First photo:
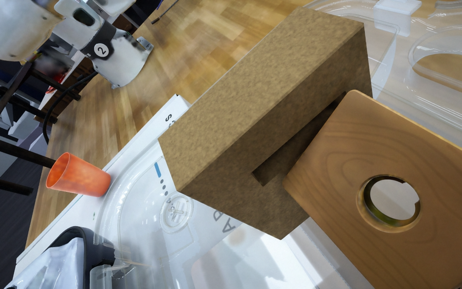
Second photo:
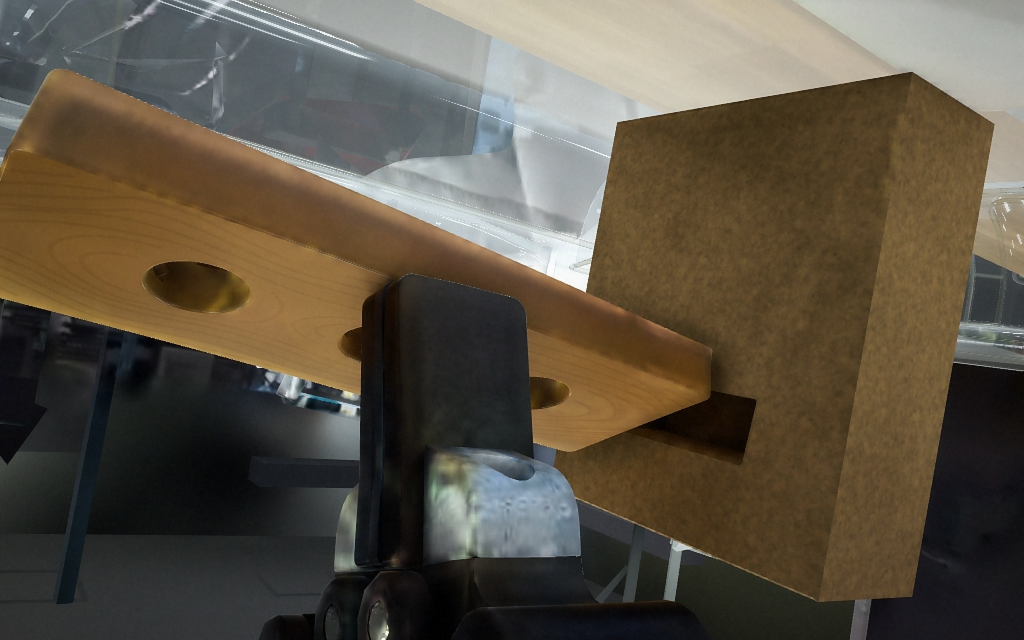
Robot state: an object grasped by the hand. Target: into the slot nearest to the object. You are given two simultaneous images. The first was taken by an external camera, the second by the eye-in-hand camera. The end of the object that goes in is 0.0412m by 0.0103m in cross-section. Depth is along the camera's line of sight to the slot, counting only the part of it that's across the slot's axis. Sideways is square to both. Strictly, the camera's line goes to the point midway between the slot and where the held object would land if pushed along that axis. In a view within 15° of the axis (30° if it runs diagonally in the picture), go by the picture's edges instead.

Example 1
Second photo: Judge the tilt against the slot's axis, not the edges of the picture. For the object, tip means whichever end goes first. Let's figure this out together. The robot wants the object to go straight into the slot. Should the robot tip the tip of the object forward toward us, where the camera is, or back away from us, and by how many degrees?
Back away from us, 2.3 degrees.
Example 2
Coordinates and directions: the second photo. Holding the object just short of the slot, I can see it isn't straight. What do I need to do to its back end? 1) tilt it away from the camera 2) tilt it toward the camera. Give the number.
2
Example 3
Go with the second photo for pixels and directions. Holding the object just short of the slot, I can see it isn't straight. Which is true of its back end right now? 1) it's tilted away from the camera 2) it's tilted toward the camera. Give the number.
1
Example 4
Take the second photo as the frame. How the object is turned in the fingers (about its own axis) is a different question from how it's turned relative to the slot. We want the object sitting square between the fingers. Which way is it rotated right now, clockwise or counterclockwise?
Right now it's rotated counterclockwise, by 5.5°.
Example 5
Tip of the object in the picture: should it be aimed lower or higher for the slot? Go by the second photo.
higher
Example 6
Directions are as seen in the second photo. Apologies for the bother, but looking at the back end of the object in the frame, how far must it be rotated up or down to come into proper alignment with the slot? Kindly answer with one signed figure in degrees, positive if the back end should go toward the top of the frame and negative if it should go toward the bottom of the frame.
-8.5°
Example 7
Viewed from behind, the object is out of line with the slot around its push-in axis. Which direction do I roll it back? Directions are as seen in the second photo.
Clockwise
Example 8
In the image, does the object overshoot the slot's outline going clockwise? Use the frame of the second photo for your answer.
No.
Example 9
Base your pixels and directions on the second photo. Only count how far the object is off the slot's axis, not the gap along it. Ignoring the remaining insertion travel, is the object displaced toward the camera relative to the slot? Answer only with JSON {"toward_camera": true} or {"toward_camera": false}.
{"toward_camera": false}
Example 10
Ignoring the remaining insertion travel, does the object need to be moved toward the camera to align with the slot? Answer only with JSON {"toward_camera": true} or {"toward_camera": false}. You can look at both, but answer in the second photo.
{"toward_camera": true}
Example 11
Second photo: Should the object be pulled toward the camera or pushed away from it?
pulled
